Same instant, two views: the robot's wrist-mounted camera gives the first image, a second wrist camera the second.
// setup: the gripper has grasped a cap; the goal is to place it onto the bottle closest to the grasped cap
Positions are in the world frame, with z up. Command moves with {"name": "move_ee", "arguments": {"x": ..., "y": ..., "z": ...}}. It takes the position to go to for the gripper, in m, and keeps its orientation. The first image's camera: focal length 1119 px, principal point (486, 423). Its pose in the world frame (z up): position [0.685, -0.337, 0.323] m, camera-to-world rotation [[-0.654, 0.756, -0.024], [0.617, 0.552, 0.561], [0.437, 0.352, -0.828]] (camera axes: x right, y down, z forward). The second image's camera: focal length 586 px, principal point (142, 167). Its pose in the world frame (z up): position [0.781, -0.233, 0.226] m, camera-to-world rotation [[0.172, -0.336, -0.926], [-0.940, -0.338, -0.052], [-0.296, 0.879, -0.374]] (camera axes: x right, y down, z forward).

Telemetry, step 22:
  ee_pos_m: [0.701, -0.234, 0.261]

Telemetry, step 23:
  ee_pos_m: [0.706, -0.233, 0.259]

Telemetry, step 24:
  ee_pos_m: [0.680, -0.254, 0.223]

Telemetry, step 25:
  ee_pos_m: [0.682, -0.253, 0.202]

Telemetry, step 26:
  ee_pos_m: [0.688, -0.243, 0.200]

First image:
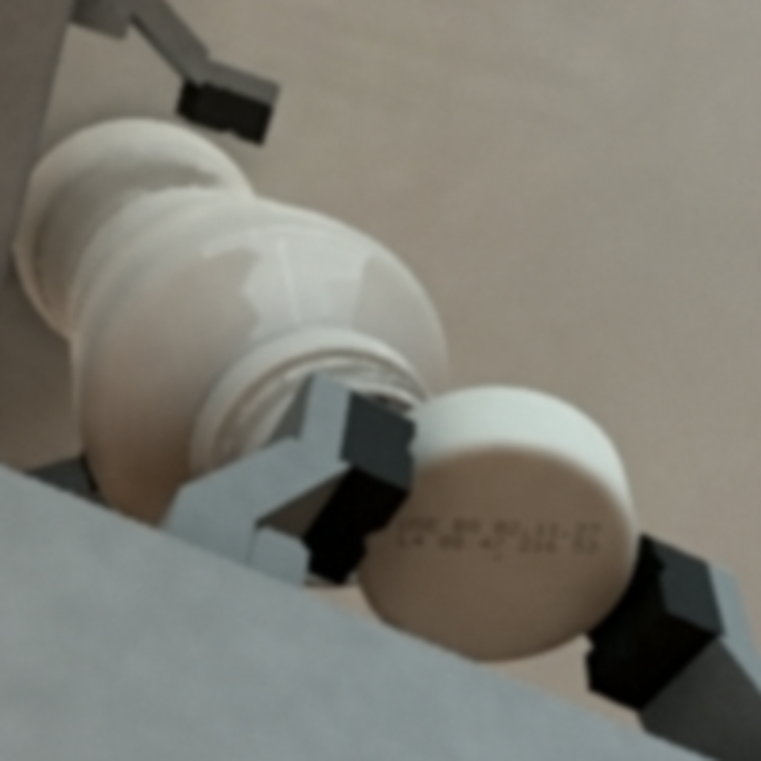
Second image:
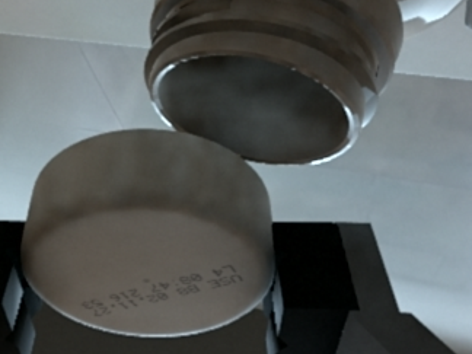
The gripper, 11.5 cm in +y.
{"name": "move_ee", "arguments": {"x": 0.688, "y": -0.128, "z": 0.200}}

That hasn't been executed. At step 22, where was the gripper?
[0.701, -0.234, 0.261]
